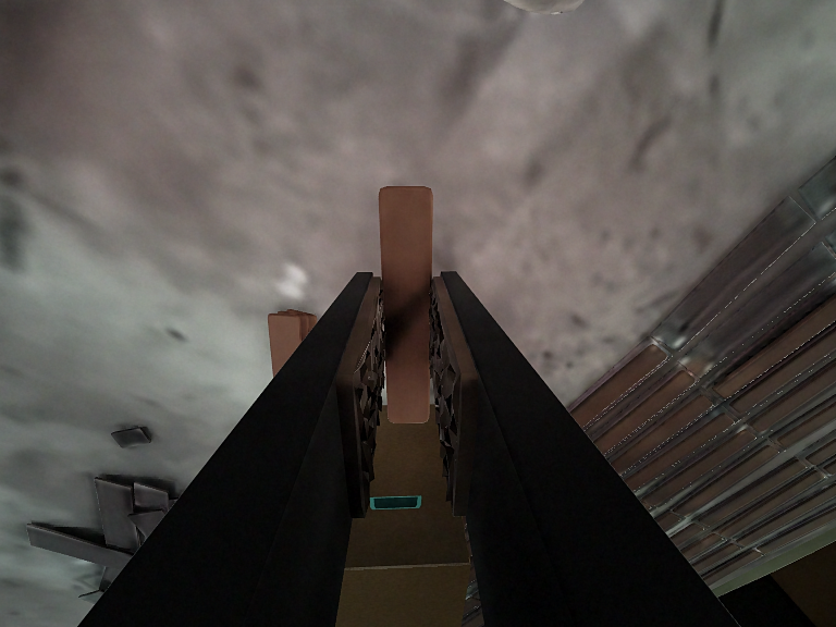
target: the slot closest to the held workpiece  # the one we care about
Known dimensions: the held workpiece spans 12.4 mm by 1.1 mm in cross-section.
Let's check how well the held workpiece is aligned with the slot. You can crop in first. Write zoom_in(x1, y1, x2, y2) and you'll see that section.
zoom_in(270, 250, 570, 550)
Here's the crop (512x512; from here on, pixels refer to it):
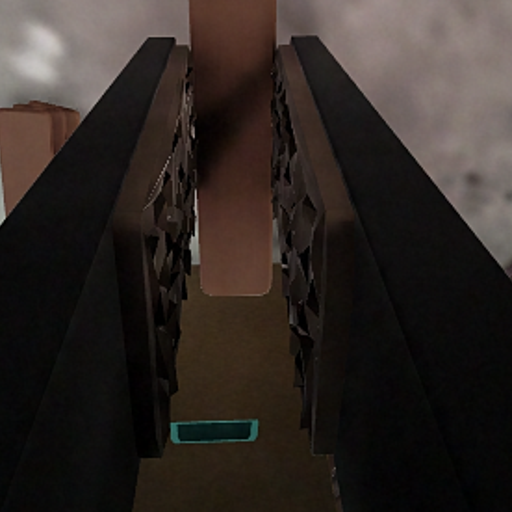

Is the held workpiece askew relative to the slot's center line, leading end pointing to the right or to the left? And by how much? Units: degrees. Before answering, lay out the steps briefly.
Leading end at [236, 295]
30 mm back along its center line: [234, 139]
If it were straight, that would be at [237, 145]
The difference has a component of 3.2 px to the left
At about 6.56 px/mm, that's 3.2 / 6.56 = 0.5 mm
Its tail end leans asin(0.5 / 30) = 1° that way, so its leading end points to the right
So: Right, 1°

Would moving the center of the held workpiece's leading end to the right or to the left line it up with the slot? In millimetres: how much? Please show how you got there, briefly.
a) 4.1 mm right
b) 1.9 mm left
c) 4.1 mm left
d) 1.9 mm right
Leading end at [236, 295], slot at [214, 431]
Gap along the axis ≈ 33.0 mm
Pushed straight in, it lands at [234, 420]
Its miss has a component of 20.5 px to the right
Scale that way ≈ 5.04 px/mm
Offset = 20.5 / 5.04 = 4.1 mm
So: c

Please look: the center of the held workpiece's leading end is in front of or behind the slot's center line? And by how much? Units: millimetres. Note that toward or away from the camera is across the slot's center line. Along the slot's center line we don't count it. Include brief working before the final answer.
Leading end at [236, 295], slot at [214, 431]
Gap along the axis ≈ 33.0 mm
Pushed straight in, it lands at [234, 420]
Its miss has a component of 10.6 px away from the viewer
Scale that way ≈ 4.83 px/mm
Offset = 10.6 / 4.83 = 2.2 mm
So: Behind, 2.2 mm

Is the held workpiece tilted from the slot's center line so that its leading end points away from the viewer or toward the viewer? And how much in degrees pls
Toward, 4°

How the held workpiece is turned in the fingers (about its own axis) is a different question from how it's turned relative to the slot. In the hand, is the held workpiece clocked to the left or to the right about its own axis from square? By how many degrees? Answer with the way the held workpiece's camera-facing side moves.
Left, 1°

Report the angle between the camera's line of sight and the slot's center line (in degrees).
34°
